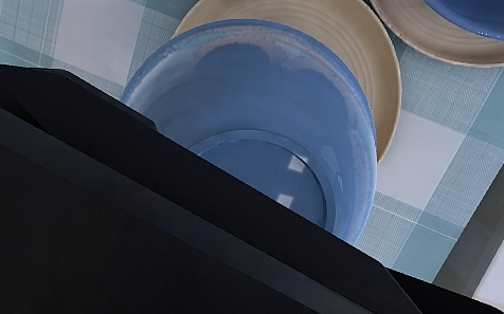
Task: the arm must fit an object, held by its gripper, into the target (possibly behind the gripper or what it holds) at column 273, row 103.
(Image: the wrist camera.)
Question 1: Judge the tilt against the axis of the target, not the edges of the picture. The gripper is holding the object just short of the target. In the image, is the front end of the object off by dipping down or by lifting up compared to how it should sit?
up
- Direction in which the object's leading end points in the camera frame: [-0.04, -0.28, 0.96]
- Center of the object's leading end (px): [245, 161]
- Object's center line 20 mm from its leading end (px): [246, 169]
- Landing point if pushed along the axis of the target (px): [260, 144]
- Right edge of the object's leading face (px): [374, 158]

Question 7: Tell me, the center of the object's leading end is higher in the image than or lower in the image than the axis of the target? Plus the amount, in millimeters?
34.7 mm lower

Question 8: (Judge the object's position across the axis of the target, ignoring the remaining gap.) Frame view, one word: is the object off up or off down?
down

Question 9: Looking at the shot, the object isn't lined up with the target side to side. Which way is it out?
Left

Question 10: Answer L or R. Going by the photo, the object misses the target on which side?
L

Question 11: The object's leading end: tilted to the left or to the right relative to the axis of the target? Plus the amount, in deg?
11 degrees left

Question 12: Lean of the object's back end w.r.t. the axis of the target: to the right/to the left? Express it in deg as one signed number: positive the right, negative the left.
11

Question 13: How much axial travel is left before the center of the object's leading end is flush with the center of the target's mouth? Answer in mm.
Hard to tell when looking along the axis: about 48 to 76 mm. A look from the side would help.
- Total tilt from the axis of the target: 11 degrees
